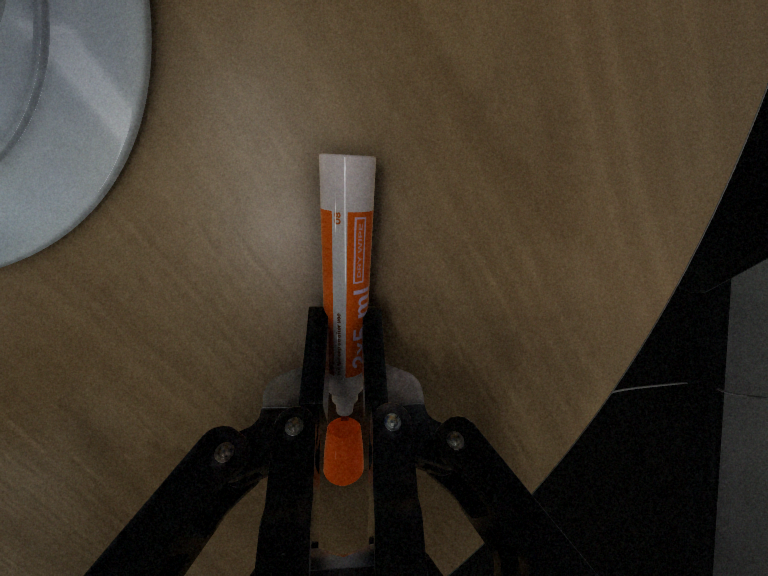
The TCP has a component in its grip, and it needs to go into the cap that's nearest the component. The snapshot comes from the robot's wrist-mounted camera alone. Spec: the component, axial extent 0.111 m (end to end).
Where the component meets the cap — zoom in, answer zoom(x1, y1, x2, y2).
zoom(290, 350, 400, 460)
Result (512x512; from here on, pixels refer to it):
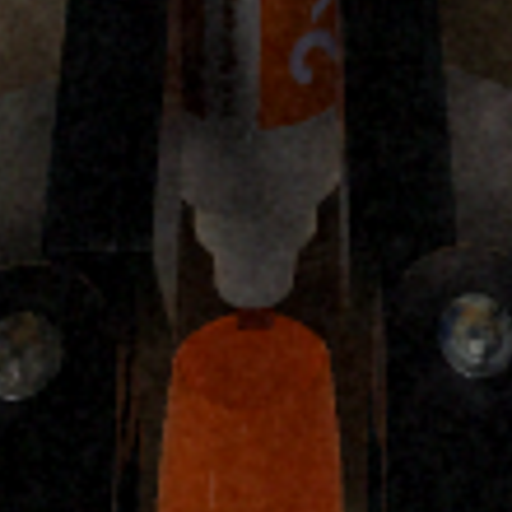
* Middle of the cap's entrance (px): (251,361)
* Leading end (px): (254,322)
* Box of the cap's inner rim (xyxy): [184, 317, 318, 410]
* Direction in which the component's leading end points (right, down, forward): [-0.05, 0.93, 0.37]
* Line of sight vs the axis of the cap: 50°
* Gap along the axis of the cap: 2.8 mm
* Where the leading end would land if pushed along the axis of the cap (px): (253,346)
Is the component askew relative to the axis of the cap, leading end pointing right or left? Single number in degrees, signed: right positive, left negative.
0
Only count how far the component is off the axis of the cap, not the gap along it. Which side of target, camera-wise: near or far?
Far.
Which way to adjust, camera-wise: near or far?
Near.
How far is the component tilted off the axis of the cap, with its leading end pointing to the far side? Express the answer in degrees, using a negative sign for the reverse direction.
5
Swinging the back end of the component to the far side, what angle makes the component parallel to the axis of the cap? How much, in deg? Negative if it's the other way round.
5
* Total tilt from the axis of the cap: 5°
